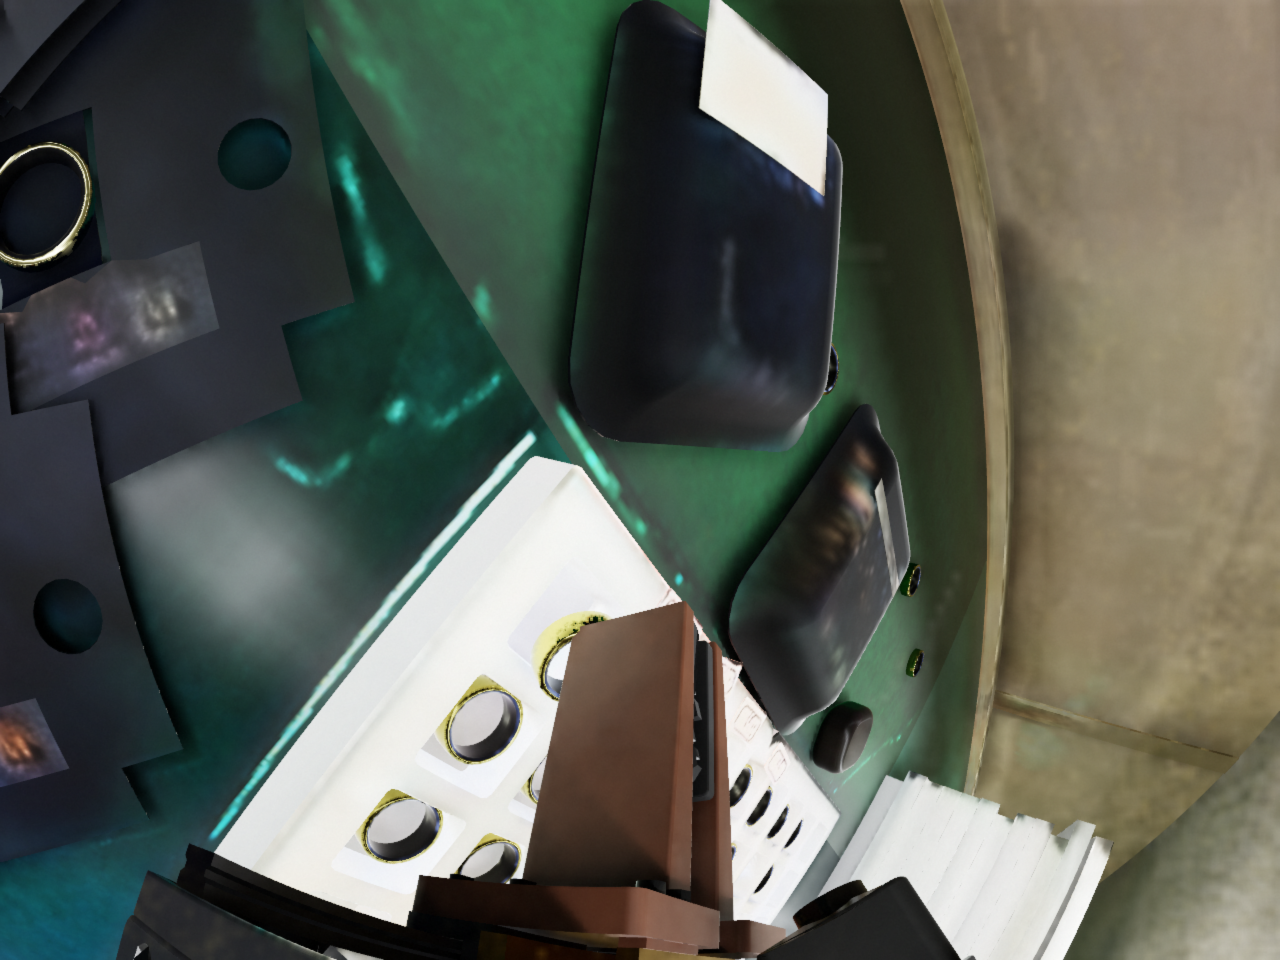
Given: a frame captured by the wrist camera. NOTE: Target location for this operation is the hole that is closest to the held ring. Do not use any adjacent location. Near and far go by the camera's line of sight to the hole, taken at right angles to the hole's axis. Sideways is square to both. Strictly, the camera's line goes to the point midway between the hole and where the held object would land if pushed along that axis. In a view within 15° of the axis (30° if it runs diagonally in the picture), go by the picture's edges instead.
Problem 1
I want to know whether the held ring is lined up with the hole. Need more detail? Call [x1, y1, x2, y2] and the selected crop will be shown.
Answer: [380, 480, 670, 770]
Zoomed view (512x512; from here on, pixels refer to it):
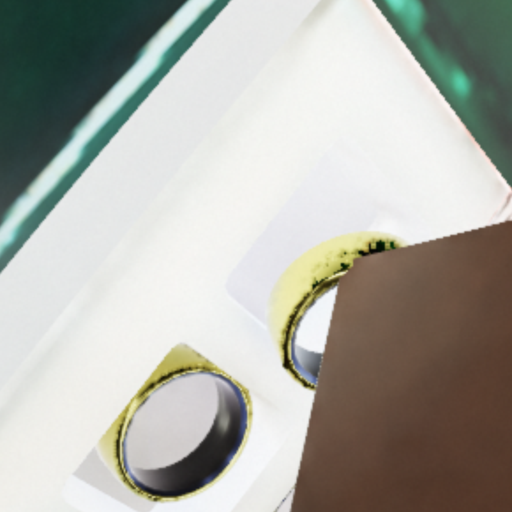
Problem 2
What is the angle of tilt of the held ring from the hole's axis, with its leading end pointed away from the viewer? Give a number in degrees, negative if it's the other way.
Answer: 5
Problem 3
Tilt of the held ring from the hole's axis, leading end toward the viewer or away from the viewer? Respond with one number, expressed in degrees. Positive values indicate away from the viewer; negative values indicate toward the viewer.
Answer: 5
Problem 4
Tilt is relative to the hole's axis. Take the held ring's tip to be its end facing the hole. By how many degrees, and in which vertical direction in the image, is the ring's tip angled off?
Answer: 21° up
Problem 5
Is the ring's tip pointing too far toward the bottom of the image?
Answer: No
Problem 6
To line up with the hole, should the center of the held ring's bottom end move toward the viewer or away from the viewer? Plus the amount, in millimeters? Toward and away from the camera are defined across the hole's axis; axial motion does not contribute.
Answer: Away, 2.7 mm
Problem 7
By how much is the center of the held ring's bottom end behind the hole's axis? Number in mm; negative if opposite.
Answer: -2.7
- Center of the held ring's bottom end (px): (347, 298)
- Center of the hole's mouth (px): (335, 261)
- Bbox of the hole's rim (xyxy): [220, 131, 435, 378]
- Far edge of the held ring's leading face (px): (400, 330)
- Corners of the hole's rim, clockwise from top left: (343, 131), (435, 236), (329, 378), (220, 288)
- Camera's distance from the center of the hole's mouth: 15.0 cm
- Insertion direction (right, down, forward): [-0.69, -0.16, 0.70]
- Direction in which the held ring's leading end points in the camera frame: [-0.43, -0.40, 0.81]
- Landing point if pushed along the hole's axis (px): (310, 277)
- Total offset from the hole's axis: 4.6 mm
